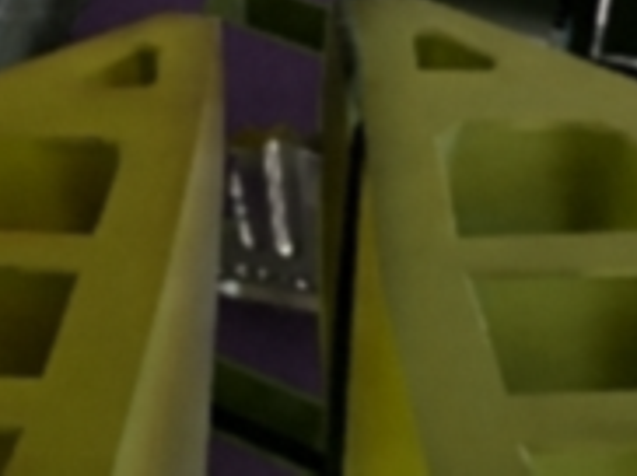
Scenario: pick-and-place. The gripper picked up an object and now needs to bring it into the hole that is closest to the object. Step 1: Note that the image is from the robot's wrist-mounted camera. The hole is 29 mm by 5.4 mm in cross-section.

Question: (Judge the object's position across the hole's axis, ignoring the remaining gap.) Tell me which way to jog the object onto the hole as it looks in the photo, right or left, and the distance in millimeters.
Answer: Left, 8 millimeters

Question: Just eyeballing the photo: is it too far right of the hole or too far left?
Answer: It's too far right.

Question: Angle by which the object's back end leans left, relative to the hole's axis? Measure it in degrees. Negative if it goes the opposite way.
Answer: 0.6

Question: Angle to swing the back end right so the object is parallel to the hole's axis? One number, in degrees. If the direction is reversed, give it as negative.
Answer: 0.6

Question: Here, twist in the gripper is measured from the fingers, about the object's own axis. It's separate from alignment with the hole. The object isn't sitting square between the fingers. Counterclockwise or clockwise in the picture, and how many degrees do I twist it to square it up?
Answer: Counterclockwise, 10.0°

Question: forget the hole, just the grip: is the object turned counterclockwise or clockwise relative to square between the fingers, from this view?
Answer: clockwise

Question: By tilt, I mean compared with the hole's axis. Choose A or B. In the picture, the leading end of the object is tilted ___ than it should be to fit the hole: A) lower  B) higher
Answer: B

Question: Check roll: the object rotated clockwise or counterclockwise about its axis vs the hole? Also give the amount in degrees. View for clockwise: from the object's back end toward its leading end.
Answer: 11.5° counterclockwise

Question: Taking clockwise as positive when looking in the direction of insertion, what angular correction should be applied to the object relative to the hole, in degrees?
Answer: 11.5°

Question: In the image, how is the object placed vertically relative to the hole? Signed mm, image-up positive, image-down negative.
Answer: +8 mm

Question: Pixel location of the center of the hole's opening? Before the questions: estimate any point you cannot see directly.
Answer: [213, 392]

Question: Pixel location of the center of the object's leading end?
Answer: [293, 303]

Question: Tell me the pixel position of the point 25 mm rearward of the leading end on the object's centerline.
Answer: [288, 235]

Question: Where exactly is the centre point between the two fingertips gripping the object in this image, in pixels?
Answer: [275, 57]

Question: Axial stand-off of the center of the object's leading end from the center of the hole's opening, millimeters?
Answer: Unclear from nearly end-on: roughly 0 to 9 mm. A side view would settle it.

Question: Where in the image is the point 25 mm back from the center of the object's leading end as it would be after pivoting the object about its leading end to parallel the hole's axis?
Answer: [290, 216]

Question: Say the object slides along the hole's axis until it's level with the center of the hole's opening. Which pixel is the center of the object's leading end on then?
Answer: [293, 307]
